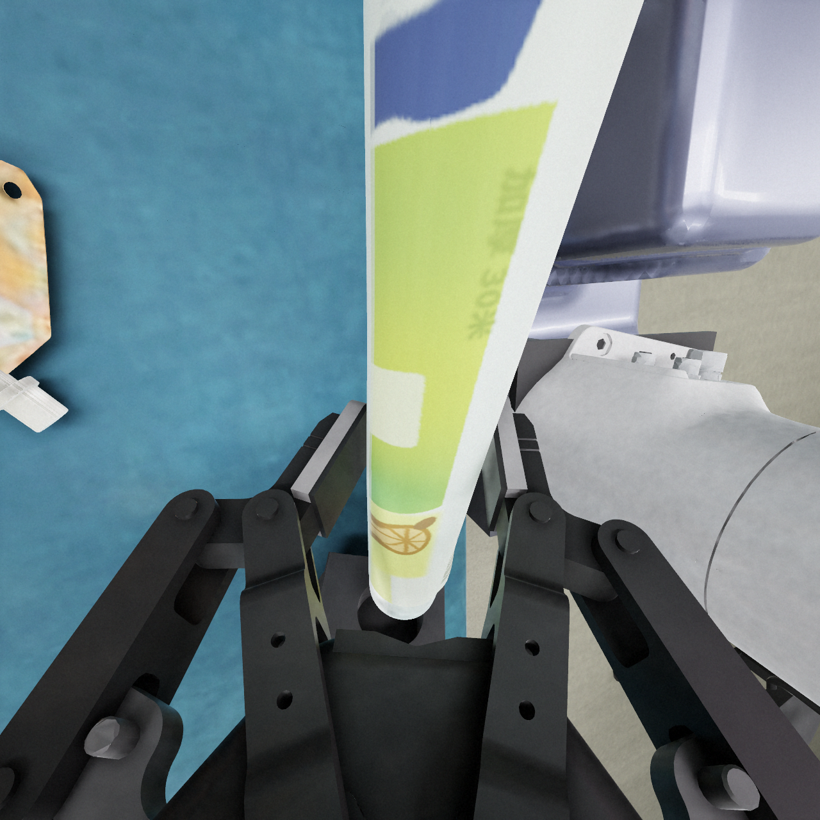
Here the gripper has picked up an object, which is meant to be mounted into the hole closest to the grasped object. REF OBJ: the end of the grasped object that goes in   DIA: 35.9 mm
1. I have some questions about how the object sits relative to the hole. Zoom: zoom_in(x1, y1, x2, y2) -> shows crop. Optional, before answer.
zoom_in(200, 420, 500, 720)
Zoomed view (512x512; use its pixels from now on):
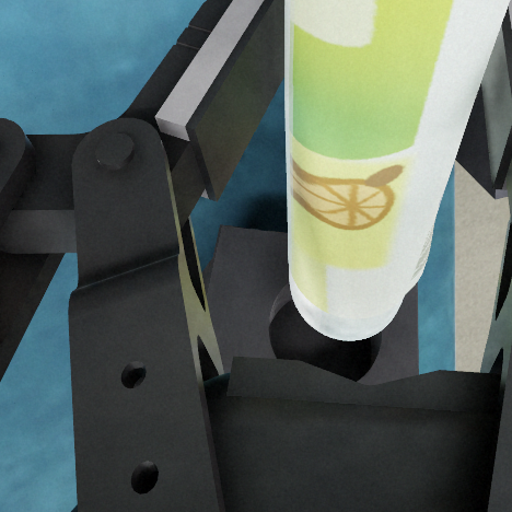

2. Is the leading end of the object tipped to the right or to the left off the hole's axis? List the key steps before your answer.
Leading end at [347, 280]
50 mm back along its center line: [359, 204]
If it were straight, that would be at [375, 198]
The difference has a component of 13.7 px to the left
At about 3.95 px/mm, that's 13.7 / 3.95 = 3.5 mm
Its rear end leans asin(3.5 / 50) = 4° that way, so its leading end points to the right
Answer: Right

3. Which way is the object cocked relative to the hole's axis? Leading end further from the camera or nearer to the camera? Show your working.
If it were straight, the object would be seen about 24° from end-on
It's seen about 21° from end-on
Its rear end leans 24 - 21 = 3° nearer to the camera, so its leading end points further from the camera
Answer: Further

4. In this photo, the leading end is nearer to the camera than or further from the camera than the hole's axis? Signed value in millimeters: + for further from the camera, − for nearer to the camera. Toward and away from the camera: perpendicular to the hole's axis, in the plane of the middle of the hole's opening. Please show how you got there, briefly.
Leading end at [347, 280], hole at [326, 325]
Gap along the axis ≈ 19.5 mm
Pushed straight in, it lands at [338, 304]
Its miss has a component of 23.9 px further from the camera
Scale that way ≈ 3.2 px/mm
Offset = 23.9 / 3.2 = 7.5 mm
Answer: 7.5

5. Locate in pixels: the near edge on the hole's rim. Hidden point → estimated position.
[305, 386]

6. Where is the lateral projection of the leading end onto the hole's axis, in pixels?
[334, 301]

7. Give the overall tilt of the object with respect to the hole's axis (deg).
5°
